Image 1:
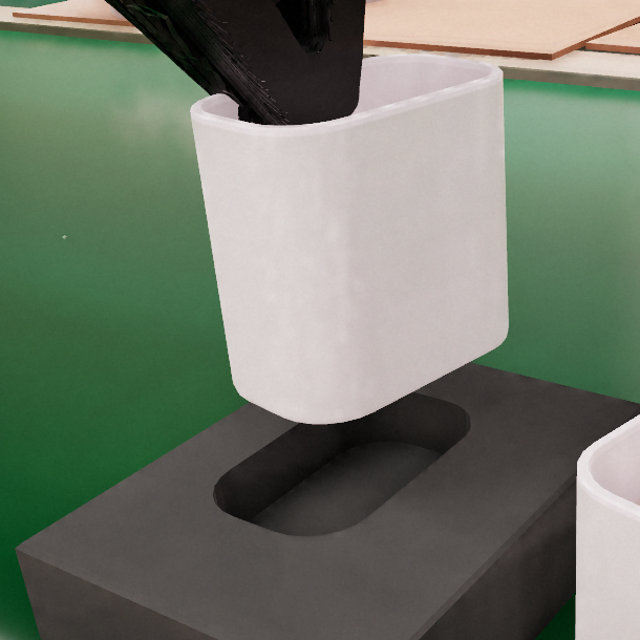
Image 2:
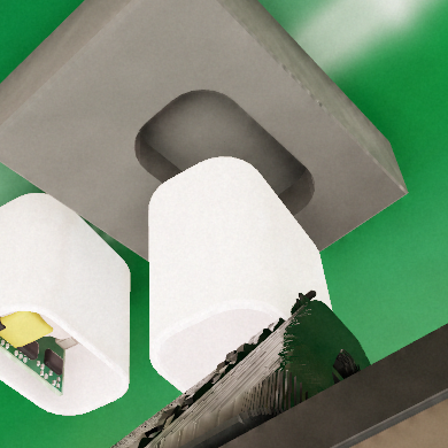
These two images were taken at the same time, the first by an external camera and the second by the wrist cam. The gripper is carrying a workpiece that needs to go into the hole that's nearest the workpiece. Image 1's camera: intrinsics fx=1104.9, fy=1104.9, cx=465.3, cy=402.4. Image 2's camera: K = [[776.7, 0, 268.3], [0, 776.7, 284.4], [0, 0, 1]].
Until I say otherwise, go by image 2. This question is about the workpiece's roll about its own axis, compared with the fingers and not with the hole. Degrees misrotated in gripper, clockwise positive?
+8°
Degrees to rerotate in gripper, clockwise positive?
-8°
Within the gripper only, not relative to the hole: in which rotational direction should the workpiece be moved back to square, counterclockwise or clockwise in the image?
Counterclockwise
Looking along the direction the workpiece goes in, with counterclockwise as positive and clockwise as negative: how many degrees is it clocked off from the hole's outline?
-10°
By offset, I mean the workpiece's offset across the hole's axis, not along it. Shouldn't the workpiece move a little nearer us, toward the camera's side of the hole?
Yes
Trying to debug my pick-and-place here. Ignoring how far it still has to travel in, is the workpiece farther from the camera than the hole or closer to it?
Farther
